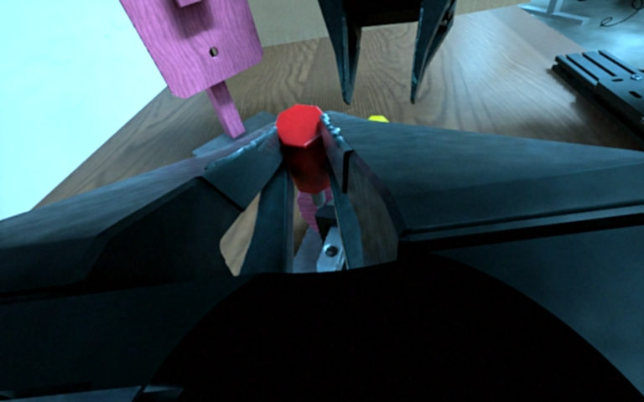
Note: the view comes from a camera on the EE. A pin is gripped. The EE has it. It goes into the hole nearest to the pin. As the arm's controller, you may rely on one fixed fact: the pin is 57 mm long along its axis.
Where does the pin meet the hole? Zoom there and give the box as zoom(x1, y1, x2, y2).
zoom(240, 150, 400, 310)
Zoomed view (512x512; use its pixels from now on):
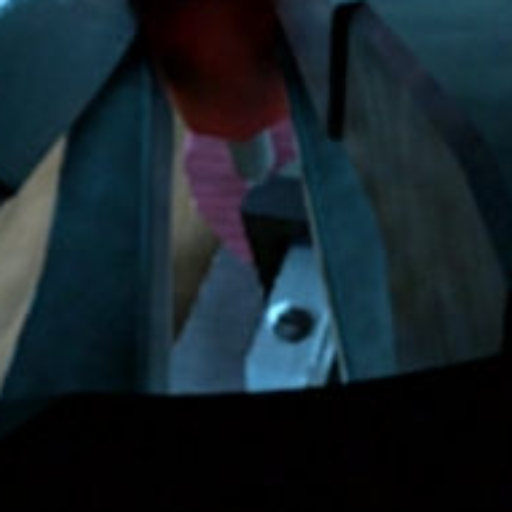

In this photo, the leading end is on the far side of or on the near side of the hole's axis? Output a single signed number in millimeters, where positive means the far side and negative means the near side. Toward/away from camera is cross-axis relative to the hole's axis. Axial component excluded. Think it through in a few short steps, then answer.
Leading end at (257, 177), hole at (292, 321)
Gap along the axis ≈ 36.1 mm
Pushed straight in, it lands at (294, 323)
Its miss has a component of 2.5 px to the near side
Scale that way ≈ 4.81 px/mm
Offset = 2.5 / 4.81 = 0.5 mm
Answer: -0.5

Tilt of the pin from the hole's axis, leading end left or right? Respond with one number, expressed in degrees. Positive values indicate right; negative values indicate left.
0

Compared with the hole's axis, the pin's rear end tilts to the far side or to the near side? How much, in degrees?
21° to the near side

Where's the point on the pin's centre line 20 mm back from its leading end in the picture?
(241, 113)

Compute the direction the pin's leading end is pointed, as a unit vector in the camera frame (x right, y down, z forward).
[0.09, 0.41, 0.91]

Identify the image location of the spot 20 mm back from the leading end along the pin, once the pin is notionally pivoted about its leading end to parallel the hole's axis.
(230, 70)

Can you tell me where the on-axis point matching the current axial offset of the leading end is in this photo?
(255, 175)

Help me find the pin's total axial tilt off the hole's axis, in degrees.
21
